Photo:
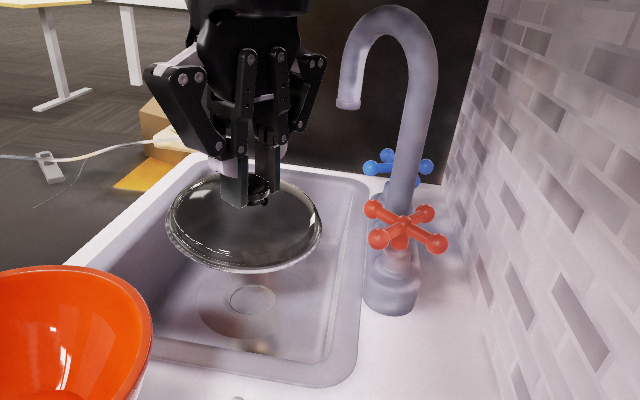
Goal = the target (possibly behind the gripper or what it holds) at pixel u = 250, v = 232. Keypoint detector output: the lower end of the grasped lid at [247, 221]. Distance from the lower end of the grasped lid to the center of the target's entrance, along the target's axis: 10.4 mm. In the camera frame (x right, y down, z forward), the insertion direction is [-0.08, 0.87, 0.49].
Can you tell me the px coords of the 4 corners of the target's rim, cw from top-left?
[209, 164], [356, 185], [331, 367], [59, 318]
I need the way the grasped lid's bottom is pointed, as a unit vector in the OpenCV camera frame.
[-0.17, 0.83, 0.54]
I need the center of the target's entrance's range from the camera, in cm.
32.6 cm
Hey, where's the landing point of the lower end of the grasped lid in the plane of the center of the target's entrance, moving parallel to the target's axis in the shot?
[247, 231]
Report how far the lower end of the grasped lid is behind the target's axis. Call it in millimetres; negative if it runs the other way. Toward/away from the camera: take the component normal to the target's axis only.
1.3
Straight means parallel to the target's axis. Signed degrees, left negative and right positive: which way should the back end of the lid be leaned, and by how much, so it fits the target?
-4°
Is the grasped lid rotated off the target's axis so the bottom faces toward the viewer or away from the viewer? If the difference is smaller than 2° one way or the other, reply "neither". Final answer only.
Away
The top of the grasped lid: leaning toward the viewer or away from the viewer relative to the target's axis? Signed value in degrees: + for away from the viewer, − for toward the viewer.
-5
